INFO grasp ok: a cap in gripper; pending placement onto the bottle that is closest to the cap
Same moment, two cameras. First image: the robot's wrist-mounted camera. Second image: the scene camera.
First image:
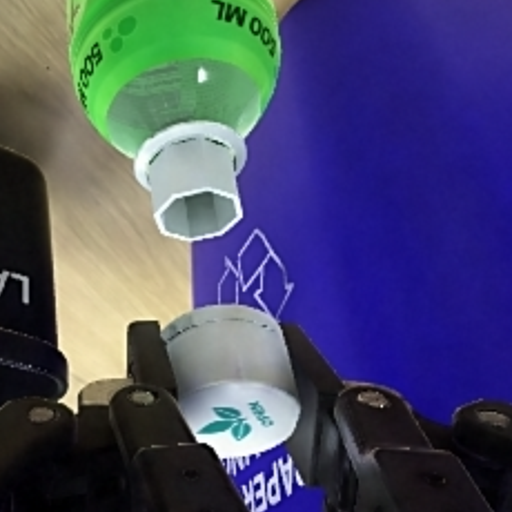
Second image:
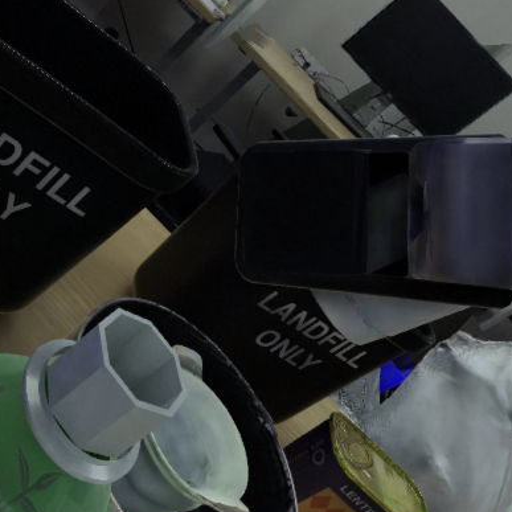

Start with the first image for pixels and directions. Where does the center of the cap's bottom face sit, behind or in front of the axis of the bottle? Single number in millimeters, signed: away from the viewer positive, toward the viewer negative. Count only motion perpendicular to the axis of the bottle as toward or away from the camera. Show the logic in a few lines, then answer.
The first image: leading end at [217, 346], bottle at [198, 215]
The second image: leading end at [323, 262], bottle at [143, 359]
Let g be the gap along the axis, d the offset away from the first image's camera, and s the offset to the right in the first image
s ≈ -0.3 mm
In the first image it looks 30.6 mm out along the axis: 0.81 g + 0.58 d = 30.6
In the second image it looks 5.9 mm across the axis (down is positive): -1.0 d - 0.01 s = 5.9
Solving: g = 42.0 mm, d = -5.9 mm
So: -5.9

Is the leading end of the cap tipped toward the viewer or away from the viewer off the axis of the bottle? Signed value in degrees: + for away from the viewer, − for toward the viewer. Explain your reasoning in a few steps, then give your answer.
If it were straight, the cap would be seen about 65° from end-on
It's seen about 52° from end-on
Its rear end leans 65 - 52 = 13° toward the viewer, so its leading end points away from the viewer
So: 13
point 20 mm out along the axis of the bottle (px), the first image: [208, 278]
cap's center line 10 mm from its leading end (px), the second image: [377, 239]
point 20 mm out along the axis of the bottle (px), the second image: [213, 304]
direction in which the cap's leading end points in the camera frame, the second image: [-0.77, 0.45, 0.45]
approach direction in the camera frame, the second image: [-0.66, 0.64, 0.38]
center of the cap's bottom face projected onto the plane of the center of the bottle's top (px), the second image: [162, 383]
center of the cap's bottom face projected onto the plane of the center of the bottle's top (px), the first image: [195, 203]

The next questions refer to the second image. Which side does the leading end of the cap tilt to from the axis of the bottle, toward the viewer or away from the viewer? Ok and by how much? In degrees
1° away

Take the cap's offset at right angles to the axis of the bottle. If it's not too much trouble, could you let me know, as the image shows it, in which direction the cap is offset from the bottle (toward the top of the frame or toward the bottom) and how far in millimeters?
Toward the bottom of the frame, 5.9 mm

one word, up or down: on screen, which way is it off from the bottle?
down
